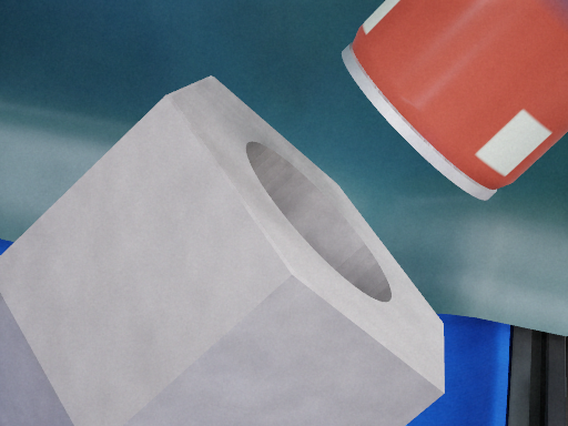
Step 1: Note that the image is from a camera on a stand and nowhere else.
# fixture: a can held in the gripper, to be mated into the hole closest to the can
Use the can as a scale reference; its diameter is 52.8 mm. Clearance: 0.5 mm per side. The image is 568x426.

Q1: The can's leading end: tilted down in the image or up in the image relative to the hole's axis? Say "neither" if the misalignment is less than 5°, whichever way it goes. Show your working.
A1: Leading end at (416, 123)
30 mm back along its center line: (506, 35)
If it were straight, that would be at (510, 39)
The difference has a component of 4.9 px up in the image
At about 4.22 px/mm, that's 4.9 / 4.22 = 1.2 mm
Its rear end leans asin(1.2 / 30) = 2° that way, so its leading end points down in the image
So: neither
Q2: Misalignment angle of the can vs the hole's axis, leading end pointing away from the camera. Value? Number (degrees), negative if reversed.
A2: +4
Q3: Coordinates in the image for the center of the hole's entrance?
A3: (319, 220)
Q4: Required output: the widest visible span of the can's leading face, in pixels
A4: 208 px
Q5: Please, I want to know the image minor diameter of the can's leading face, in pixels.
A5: 34 px
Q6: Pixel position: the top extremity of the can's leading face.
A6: (343, 49)
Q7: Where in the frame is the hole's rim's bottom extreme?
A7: (391, 299)
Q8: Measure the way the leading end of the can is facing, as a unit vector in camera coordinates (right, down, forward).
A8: [-0.68, 0.67, 0.29]
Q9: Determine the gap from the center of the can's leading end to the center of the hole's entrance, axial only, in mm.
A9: 34.6 mm
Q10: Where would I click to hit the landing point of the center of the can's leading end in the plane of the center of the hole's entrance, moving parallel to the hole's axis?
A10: (313, 216)
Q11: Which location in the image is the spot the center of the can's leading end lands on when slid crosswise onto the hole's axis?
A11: (422, 128)
